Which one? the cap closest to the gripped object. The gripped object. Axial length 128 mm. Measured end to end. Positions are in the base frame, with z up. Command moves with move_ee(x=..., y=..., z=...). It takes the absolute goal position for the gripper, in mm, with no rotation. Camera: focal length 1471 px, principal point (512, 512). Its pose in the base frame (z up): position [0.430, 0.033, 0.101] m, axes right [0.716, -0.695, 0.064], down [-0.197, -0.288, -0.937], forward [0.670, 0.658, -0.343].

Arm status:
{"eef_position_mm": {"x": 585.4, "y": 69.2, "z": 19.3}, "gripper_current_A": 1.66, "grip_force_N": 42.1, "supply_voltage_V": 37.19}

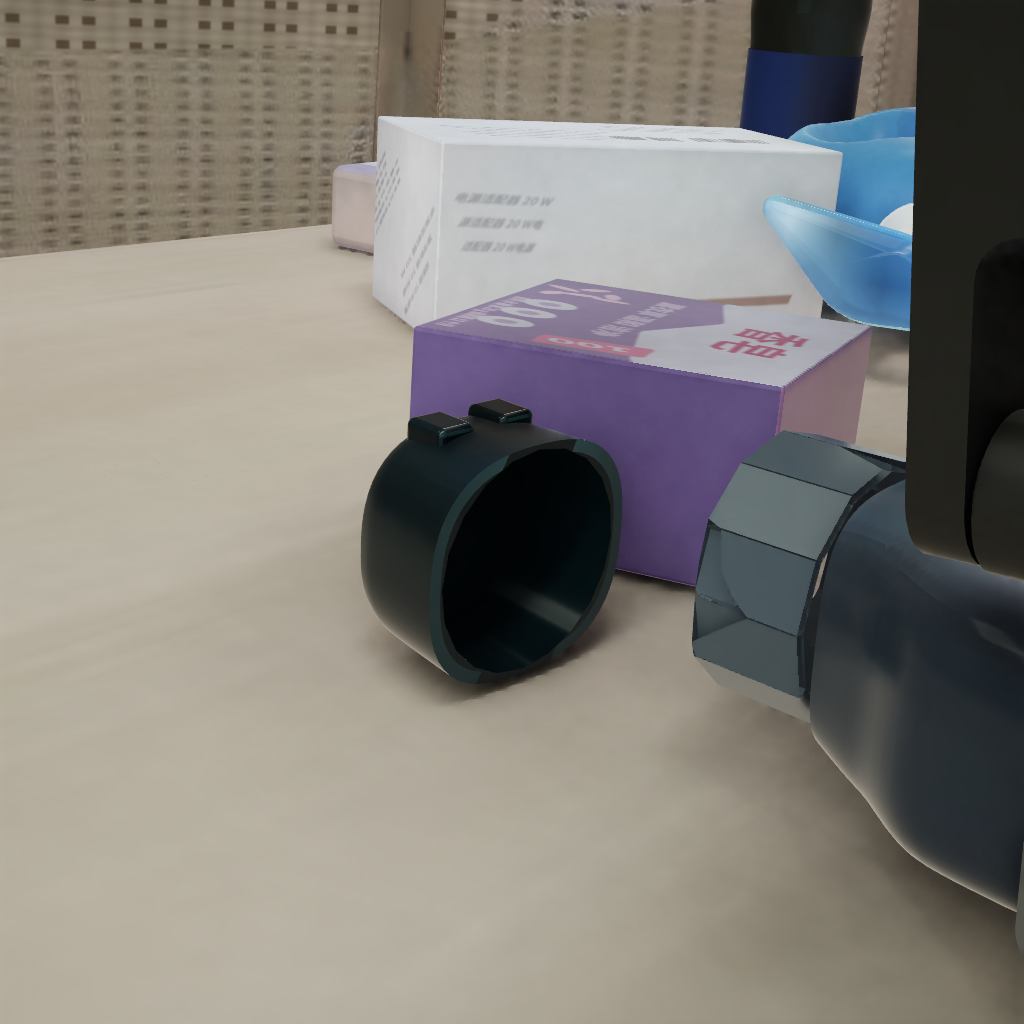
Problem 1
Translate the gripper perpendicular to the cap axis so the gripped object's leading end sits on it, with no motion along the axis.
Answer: move_ee(x=578.0, y=69.3, z=8.2)
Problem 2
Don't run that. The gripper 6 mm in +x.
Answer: move_ee(x=591.4, y=69.2, z=19.3)
